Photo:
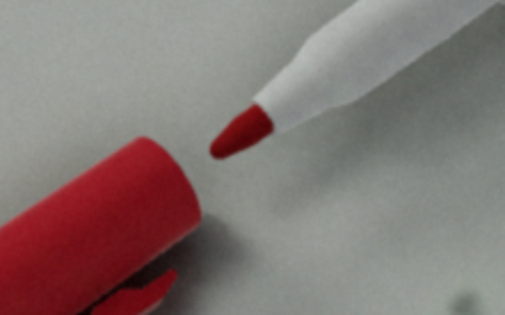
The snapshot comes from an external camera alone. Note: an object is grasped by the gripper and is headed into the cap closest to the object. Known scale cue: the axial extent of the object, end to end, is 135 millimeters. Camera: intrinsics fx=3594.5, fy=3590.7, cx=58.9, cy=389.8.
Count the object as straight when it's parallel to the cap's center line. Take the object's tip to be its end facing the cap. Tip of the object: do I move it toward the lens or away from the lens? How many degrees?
Toward the lens, 2°
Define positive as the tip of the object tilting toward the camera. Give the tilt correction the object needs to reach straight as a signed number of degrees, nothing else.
2
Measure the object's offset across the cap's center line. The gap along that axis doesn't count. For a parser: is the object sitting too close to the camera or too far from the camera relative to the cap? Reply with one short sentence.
It is too close to the camera.
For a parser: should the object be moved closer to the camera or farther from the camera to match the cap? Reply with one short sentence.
It should be moved farther from the camera.
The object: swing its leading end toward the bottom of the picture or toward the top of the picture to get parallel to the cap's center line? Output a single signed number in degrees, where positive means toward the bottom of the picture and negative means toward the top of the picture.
-1
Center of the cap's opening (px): (169, 180)
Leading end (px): (211, 155)
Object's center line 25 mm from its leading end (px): (403, 18)
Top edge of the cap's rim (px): (142, 141)
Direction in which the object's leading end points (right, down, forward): [-0.79, 0.57, -0.23]
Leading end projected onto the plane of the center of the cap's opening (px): (178, 177)
